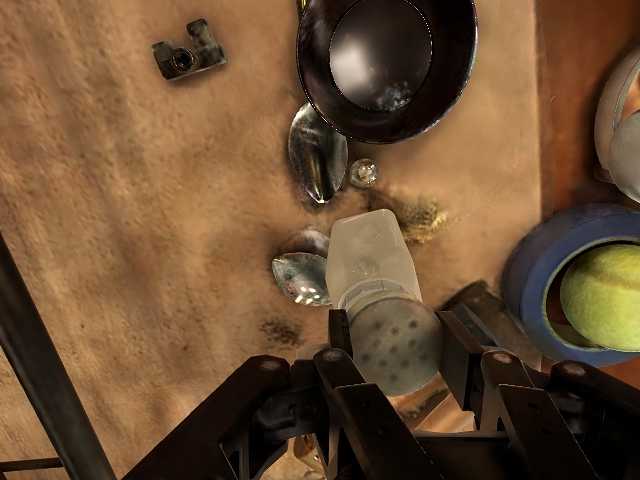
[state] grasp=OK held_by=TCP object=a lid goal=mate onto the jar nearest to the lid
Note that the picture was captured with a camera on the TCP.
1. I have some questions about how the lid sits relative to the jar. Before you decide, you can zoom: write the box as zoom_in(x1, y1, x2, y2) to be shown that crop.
zoom_in(310, 260, 460, 410)
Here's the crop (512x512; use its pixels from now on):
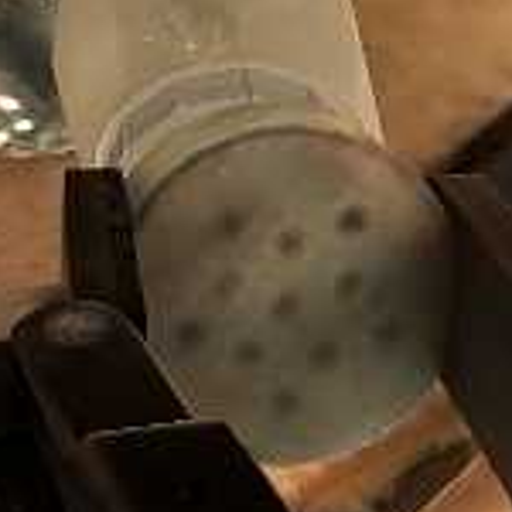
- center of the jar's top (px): [238, 217]
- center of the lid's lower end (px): [261, 257]
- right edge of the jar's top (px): [376, 199]
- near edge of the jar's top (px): [218, 97]
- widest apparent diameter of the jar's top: 274 px
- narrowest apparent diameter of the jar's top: 232 px
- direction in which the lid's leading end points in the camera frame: [-0.02, -0.08, 1.00]
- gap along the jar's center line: 7.0 mm
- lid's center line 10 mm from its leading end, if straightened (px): [269, 305]
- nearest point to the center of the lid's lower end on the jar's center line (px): [242, 248]
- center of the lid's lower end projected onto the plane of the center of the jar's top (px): [255, 226]
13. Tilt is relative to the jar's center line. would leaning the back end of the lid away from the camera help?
yes
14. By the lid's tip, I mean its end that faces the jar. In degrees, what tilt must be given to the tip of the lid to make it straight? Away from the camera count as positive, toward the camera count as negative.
-15°
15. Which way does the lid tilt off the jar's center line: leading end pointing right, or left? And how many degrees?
left, 8°
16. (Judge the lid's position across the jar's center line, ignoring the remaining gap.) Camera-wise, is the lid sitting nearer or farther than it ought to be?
farther
